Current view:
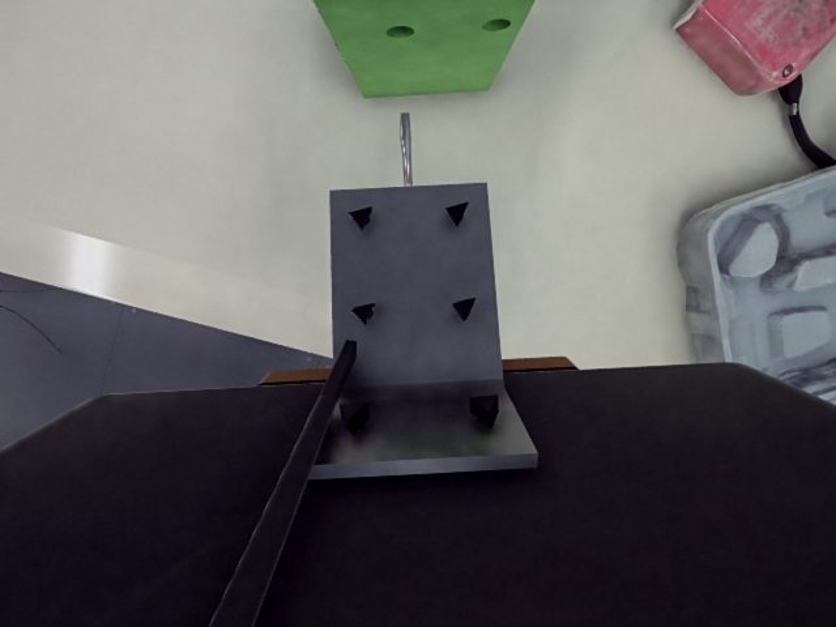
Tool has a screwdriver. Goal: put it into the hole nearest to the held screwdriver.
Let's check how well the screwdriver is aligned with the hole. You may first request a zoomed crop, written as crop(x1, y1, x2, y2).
crop(300, 20, 560, 280)
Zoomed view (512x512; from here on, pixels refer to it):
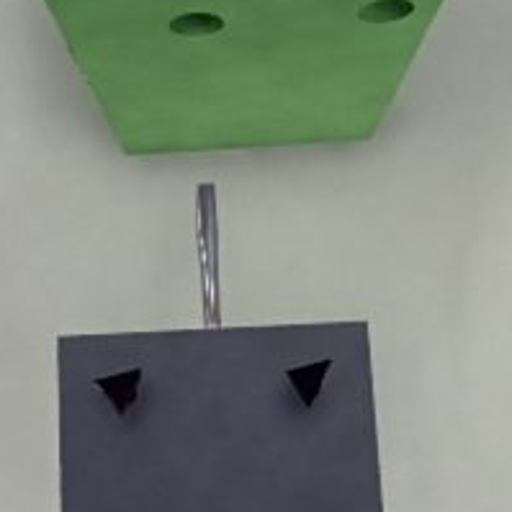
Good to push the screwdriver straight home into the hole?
Not yet. Tilt the screwdriver's rear end 2° toward the viewer, pivoting on its leading end. Then slide it straight in.
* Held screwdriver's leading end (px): (204, 183)
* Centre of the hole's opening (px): (196, 25)
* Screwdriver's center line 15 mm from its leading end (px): (210, 279)
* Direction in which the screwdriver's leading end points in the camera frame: [-0.05, -0.96, -0.28]
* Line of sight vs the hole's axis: 68°
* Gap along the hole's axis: 23.3 mm
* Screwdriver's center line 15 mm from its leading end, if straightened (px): (210, 279)
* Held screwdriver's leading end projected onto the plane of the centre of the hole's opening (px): (195, 24)
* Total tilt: 2°
